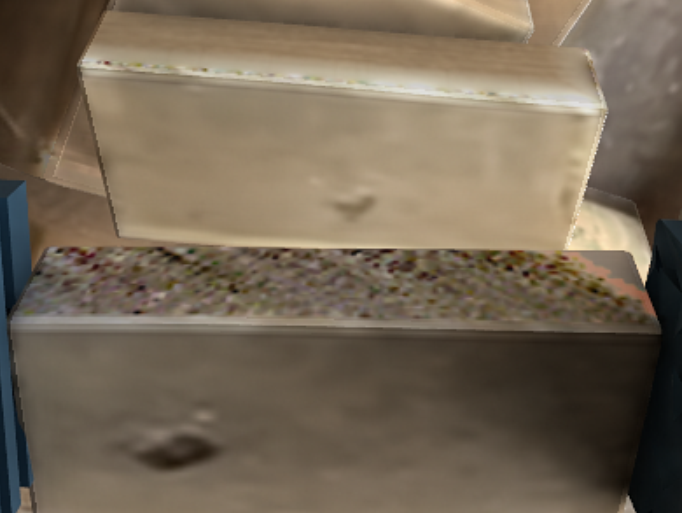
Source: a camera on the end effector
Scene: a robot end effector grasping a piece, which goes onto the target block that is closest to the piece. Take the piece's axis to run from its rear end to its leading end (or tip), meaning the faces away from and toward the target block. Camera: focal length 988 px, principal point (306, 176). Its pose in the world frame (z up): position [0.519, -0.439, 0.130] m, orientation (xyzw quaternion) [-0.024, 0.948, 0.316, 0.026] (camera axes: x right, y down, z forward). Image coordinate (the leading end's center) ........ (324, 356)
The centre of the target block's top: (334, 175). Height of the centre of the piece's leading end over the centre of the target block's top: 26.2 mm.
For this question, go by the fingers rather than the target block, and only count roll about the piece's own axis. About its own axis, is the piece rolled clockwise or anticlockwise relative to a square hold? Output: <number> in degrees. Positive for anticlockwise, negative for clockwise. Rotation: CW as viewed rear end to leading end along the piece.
+2
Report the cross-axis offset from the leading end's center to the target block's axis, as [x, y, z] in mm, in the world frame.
[0.2, 0.6, 0.0]
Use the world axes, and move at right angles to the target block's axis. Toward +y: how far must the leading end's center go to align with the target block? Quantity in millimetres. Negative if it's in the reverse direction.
+1
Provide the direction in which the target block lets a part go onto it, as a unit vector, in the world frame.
[0.00, 0.00, -1.00]
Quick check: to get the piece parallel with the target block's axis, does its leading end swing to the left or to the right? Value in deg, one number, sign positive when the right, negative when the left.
-1
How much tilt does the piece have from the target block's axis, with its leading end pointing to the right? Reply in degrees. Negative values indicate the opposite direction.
+1
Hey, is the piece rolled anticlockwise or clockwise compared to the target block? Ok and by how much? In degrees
Anticlockwise, 3 degrees
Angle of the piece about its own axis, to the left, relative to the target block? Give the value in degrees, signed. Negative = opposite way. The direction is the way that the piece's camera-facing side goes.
+3
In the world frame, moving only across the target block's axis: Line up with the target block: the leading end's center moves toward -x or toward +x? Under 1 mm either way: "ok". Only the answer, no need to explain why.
ok
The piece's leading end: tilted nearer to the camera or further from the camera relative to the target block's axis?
Further
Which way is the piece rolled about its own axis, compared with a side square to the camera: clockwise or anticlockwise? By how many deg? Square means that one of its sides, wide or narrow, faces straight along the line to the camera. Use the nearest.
Anticlockwise, 4 degrees
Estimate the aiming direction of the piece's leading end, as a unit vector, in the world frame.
[-0.01, 0.11, -0.99]
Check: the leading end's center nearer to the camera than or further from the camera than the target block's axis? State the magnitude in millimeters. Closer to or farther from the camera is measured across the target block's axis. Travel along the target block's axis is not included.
Nearer, 1 mm
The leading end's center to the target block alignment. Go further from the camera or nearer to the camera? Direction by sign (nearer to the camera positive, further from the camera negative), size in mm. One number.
-1
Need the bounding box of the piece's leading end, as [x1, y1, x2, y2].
[29, 233, 631, 468]
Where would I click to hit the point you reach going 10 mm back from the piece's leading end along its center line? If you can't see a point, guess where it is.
(317, 443)
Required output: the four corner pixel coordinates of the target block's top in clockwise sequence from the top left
(76, 66), (612, 97), (568, 273), (98, 242)
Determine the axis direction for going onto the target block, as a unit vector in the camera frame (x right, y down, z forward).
[0.07, -0.60, 0.80]
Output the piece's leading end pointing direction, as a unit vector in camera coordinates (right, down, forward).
[0.07, -0.51, 0.86]
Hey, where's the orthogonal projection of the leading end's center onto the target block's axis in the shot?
(321, 360)
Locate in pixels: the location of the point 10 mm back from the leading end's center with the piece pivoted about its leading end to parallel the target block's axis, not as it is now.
(318, 453)
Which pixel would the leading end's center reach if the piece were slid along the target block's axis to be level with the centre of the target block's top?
(337, 171)
